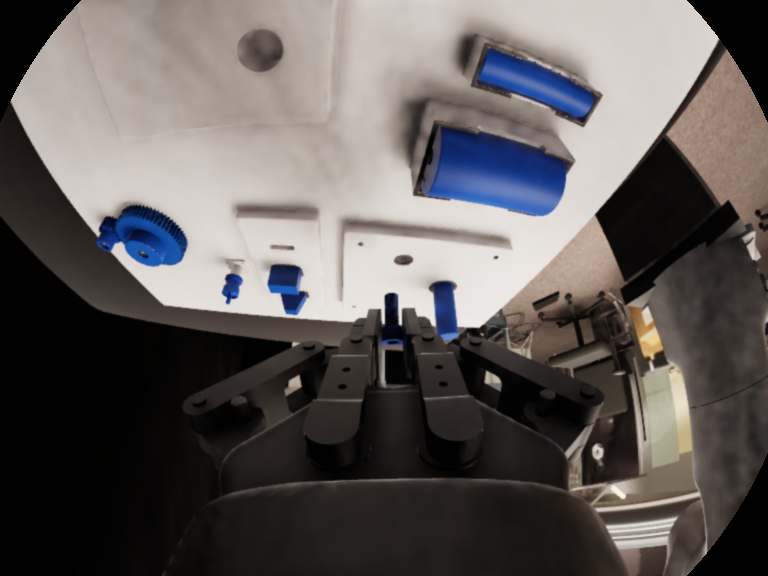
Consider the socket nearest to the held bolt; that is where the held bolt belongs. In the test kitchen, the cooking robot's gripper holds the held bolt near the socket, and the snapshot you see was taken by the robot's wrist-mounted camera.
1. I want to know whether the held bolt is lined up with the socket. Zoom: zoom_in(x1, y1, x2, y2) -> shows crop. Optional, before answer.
zoom_in(270, 220, 440, 390)
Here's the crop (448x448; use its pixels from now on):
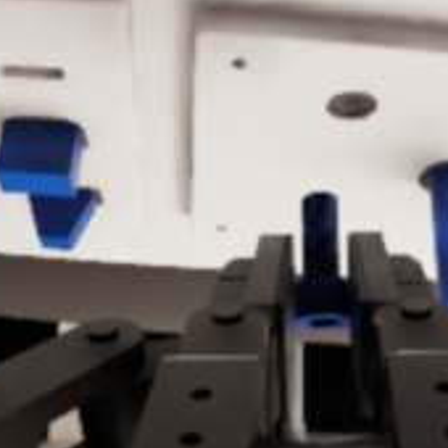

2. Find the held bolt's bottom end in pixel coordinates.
(319, 198)

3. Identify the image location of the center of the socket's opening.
(352, 106)

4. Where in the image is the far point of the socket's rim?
(352, 116)

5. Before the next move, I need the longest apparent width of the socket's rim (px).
35

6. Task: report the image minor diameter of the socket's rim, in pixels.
20

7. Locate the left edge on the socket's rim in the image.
(334, 106)

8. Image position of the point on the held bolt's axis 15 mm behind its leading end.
(321, 262)

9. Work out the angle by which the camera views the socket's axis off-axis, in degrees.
56

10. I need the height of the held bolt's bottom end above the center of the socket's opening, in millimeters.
29.5

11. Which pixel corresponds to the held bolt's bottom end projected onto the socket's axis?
(356, 212)

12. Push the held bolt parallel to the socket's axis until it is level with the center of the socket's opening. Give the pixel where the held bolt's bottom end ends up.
(318, 89)

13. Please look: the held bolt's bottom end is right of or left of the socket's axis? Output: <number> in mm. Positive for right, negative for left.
-8.2

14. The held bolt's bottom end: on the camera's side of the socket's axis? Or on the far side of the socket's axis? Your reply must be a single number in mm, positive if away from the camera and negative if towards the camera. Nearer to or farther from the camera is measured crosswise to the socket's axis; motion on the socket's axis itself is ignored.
-7.7

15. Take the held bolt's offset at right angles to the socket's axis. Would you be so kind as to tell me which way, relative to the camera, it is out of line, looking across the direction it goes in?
Toward the camera

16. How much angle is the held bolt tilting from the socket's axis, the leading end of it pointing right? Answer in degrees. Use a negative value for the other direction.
-1
